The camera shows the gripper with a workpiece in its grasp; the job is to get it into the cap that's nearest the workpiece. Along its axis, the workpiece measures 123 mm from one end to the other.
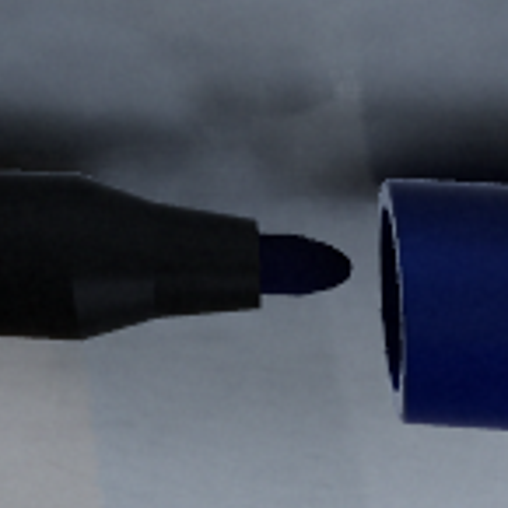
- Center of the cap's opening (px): [390, 297]
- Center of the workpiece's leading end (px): [352, 267]
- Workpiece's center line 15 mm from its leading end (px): [155, 259]
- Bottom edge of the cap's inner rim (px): [396, 393]
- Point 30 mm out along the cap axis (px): [2, 274]
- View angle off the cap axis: 84.5 degrees
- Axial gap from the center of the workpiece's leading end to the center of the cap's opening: 2.7 mm
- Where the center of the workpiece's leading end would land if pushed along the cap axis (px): [389, 269]
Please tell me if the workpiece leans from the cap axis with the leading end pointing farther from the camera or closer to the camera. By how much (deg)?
0.5 degrees closer
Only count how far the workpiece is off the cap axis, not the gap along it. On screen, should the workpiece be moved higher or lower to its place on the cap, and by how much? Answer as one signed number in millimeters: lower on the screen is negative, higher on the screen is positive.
-2.1 mm
